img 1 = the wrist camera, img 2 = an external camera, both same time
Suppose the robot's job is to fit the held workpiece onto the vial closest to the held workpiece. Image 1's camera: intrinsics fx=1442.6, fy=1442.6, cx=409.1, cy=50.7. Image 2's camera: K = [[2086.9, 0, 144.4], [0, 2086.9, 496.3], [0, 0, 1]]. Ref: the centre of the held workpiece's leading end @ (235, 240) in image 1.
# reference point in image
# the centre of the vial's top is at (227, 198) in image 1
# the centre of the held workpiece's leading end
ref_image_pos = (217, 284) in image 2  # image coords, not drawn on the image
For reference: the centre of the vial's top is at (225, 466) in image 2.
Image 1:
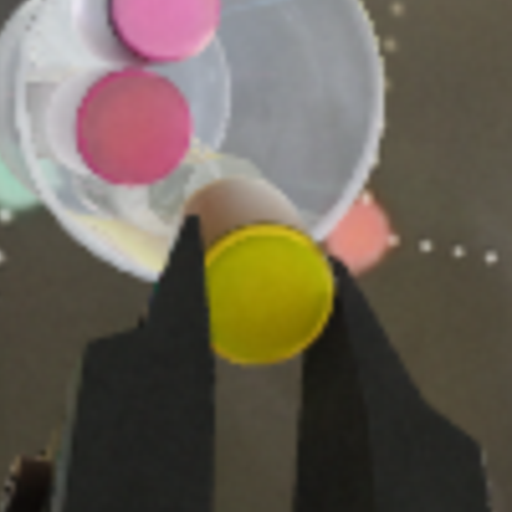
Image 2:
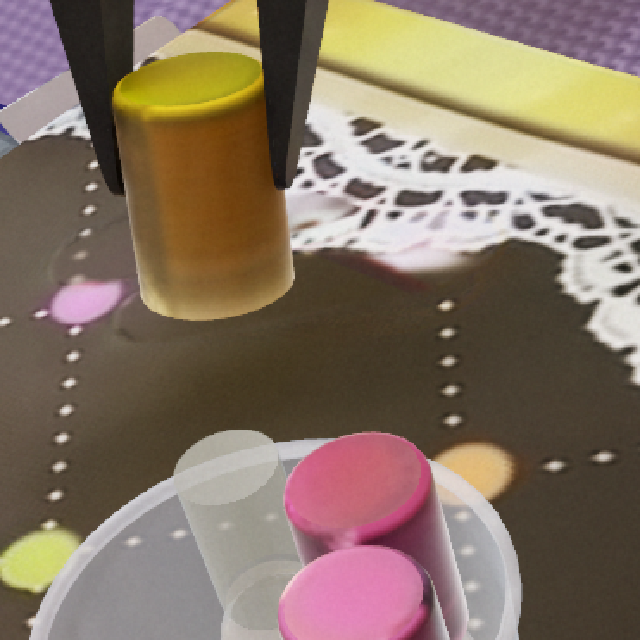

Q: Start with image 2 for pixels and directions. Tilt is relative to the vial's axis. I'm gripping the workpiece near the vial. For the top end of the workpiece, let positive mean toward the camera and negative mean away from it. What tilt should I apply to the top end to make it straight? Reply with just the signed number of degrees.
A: 9
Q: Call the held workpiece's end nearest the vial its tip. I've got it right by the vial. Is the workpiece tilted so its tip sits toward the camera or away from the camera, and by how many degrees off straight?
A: Tip toward the camera, 9°
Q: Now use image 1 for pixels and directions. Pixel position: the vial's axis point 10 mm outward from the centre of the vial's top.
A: (248, 204)
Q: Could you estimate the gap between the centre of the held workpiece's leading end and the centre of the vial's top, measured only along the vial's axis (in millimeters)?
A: 22.1 mm
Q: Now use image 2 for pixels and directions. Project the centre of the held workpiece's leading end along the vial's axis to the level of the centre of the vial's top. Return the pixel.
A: (267, 432)
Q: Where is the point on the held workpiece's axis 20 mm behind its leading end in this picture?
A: (194, 111)
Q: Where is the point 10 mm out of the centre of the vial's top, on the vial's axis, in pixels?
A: (202, 402)
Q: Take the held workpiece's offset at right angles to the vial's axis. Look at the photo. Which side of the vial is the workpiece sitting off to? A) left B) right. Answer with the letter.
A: B
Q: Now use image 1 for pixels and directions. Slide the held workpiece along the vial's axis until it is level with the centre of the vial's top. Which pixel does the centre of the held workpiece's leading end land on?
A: (188, 225)
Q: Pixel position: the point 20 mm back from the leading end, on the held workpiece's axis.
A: (258, 287)
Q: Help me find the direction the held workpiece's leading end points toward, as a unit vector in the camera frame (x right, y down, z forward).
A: [-0.25, -0.14, 0.96]
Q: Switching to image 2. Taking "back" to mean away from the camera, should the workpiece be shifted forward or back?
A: forward
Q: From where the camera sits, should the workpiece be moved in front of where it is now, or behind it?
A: in front
